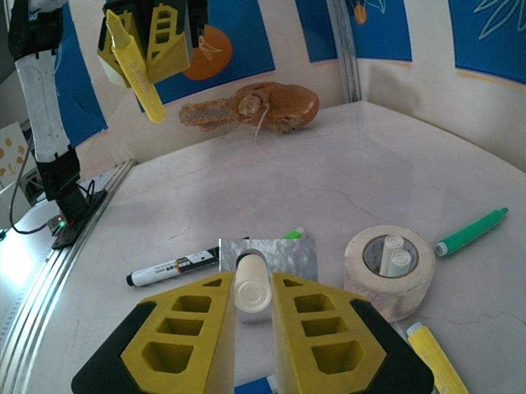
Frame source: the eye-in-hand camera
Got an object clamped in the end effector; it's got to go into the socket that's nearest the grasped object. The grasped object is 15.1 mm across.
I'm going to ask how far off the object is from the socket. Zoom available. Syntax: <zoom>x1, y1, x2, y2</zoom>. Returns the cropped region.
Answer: <zoom>230, 200, 330, 300</zoom>
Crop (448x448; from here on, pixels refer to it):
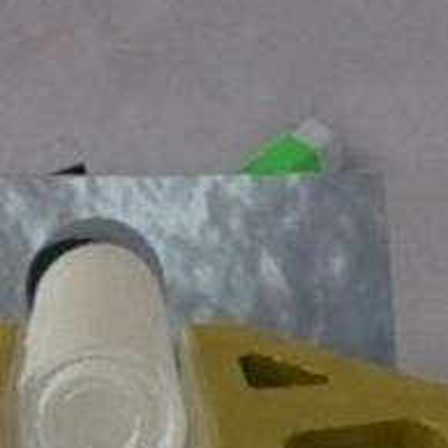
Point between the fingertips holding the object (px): (97, 351)
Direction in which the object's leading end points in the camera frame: [-0.04, 0.03, 1.00]
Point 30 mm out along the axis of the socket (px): (135, 267)
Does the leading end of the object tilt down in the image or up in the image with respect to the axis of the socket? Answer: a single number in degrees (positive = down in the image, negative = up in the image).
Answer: -18
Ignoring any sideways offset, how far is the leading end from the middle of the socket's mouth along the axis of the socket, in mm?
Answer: Unclear from nearly end-on: probably 0 to 7 mm. A side view would settle it.
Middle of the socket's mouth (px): (96, 287)
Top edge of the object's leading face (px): (99, 242)
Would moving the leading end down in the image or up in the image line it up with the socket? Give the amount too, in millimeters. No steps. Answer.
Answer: Up, 2.4 mm
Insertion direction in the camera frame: [-0.17, 0.33, 0.93]
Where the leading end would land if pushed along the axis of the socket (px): (96, 306)
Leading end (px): (99, 305)
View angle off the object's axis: 15°
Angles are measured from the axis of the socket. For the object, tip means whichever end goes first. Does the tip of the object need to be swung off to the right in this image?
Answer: No.
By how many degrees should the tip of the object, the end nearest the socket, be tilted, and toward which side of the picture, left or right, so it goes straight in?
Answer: 7° to the left
